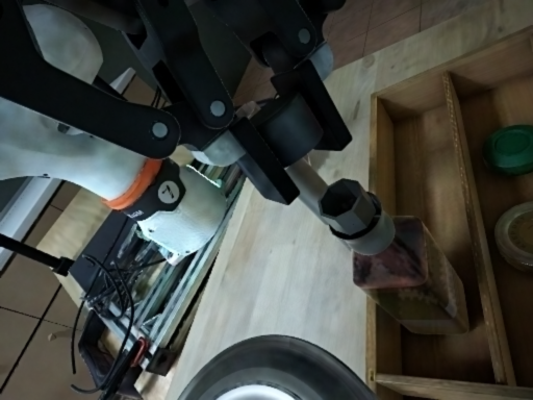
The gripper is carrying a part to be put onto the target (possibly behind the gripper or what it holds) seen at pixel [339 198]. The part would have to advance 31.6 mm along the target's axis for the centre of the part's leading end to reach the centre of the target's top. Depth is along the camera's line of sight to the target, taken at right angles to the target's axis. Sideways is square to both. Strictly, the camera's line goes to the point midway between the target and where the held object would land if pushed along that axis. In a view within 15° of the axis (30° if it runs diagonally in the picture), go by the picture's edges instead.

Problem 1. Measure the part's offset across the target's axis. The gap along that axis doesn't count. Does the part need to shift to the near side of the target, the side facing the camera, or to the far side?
near

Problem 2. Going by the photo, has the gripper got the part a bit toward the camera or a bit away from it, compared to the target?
A bit away from the camera, 6 mm.

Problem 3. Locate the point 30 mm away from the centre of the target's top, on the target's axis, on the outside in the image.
[302, 157]

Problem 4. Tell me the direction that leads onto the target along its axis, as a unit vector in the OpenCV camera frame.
[0.61, 0.53, 0.59]

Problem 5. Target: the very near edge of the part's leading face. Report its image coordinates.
[303, 157]

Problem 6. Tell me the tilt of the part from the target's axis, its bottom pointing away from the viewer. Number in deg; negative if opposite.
-15

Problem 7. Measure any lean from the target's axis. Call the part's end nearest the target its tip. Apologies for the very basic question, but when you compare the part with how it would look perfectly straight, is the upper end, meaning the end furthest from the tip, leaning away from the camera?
Yes

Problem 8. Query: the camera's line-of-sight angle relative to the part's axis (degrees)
71

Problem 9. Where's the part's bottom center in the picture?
[294, 149]

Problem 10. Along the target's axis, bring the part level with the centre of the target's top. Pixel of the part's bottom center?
[332, 191]

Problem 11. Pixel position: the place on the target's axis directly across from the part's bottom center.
[300, 155]
